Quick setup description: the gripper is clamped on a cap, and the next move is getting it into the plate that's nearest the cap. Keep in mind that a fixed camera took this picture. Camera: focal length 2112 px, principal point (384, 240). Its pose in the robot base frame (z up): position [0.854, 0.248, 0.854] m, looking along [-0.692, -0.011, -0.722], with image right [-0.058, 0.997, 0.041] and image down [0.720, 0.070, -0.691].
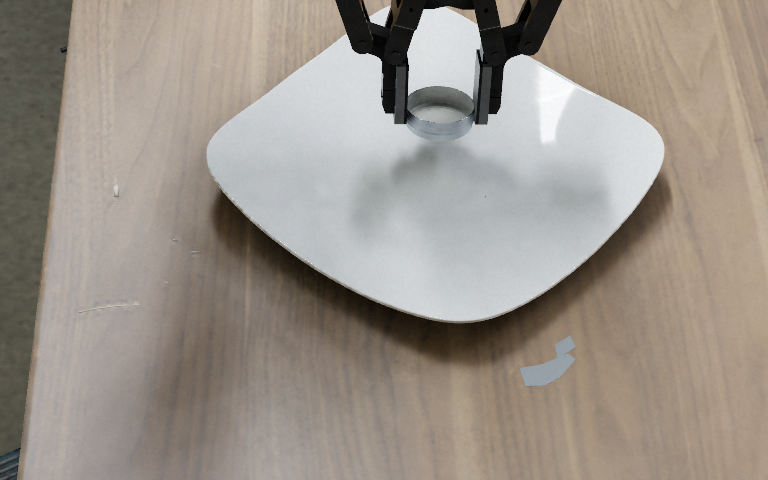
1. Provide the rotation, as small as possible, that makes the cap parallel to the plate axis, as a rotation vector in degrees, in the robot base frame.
[-1, 10, 0]
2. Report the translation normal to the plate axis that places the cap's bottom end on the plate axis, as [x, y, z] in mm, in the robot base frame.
[20.9, 1.0, 0.0]
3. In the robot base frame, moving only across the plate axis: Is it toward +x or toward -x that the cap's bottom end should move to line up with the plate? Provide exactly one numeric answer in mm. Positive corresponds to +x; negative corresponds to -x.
20.9
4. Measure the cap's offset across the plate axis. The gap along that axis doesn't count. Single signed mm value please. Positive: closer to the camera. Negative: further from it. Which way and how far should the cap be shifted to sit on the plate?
20.9
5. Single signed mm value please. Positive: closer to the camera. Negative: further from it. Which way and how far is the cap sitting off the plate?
-20.9
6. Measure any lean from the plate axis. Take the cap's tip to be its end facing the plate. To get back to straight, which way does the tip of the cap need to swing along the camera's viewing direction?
Away from the camera
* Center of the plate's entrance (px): (438, 159)
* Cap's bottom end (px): (438, 124)
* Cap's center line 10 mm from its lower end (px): (439, 108)
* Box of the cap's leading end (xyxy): [405, 106, 472, 142]
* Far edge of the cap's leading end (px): (440, 106)
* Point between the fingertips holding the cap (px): (440, 108)
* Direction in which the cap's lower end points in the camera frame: [-0.04, 0.81, 0.59]
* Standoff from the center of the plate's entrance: 7.2 mm
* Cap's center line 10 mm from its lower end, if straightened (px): (439, 110)
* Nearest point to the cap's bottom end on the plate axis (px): (439, 150)
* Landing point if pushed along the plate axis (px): (438, 133)
